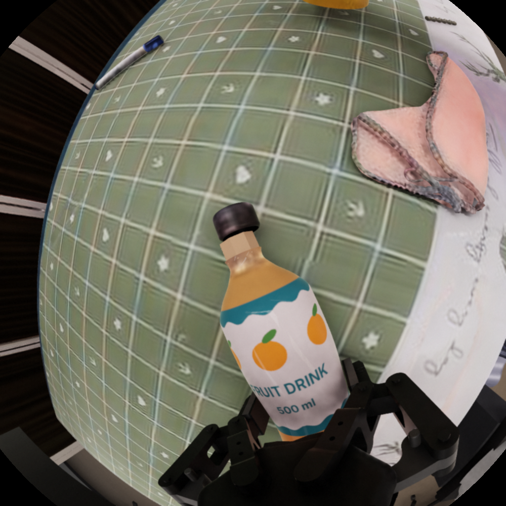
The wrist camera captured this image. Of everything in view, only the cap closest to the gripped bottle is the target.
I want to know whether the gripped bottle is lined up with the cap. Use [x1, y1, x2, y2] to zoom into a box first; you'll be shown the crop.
[170, 200, 330, 360]
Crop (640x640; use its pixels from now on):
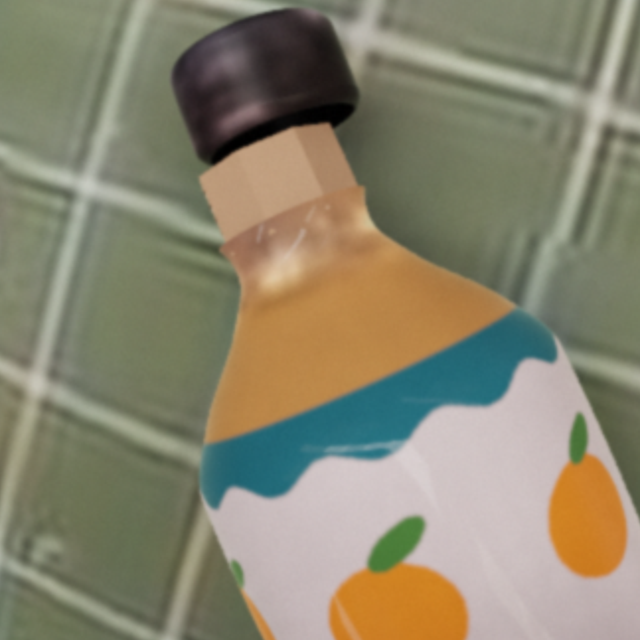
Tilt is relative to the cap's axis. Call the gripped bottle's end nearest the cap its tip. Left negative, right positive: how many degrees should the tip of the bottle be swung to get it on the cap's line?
3°
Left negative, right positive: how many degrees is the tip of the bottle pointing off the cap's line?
-3°
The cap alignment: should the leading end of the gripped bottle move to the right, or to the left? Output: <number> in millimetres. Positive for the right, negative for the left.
4.2
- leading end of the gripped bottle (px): [264, 155]
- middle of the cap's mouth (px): [282, 134]
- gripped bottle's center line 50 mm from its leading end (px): [385, 433]
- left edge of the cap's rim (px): [210, 162]
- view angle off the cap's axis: 78°
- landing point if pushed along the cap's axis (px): [258, 141]
